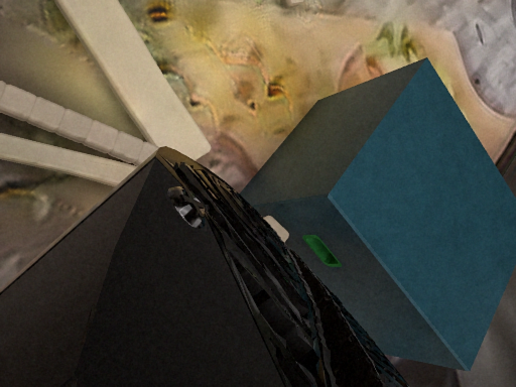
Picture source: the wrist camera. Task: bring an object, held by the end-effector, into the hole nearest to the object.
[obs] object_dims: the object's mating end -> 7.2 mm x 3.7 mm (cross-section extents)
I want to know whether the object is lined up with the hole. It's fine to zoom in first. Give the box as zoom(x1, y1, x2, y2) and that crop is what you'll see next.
zoom(210, 150, 390, 330)
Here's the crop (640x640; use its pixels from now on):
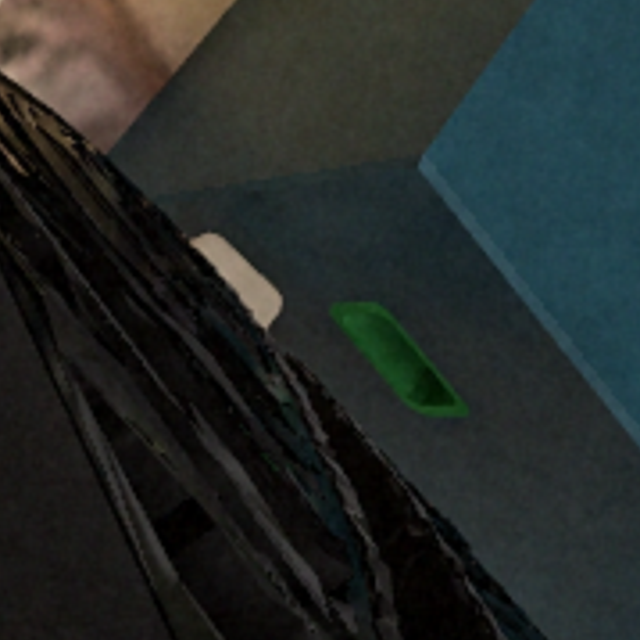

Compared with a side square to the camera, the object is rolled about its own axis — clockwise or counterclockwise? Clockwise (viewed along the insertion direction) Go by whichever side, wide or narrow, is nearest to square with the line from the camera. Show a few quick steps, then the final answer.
Across its leading end, its midline runs from x=202, y=229 to x=278, y=303
Square to the camera, that would run from x=198, y=232 to x=283, y=301
So it's rolled about 14° clockwise
Answer: clockwise

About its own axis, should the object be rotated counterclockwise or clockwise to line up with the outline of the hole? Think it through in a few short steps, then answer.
Across its leading end, its midline runs from x=202, y=229 to x=278, y=303
Matched to the hole, that would run from x=207, y=228 to x=273, y=304
So it's rolled about 11° counterclockwise
Answer: clockwise

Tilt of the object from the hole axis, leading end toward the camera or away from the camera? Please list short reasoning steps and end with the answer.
If it were straight, the object would be seen about 64° from end-on
It's seen about 67° from end-on
Its rear end leans 67 - 64 = 3° away from the camera, so its leading end points toward the camera
Answer: toward
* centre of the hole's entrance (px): x=398, y=360
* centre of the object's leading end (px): x=240, y=266
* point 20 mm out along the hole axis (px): x=213, y=634
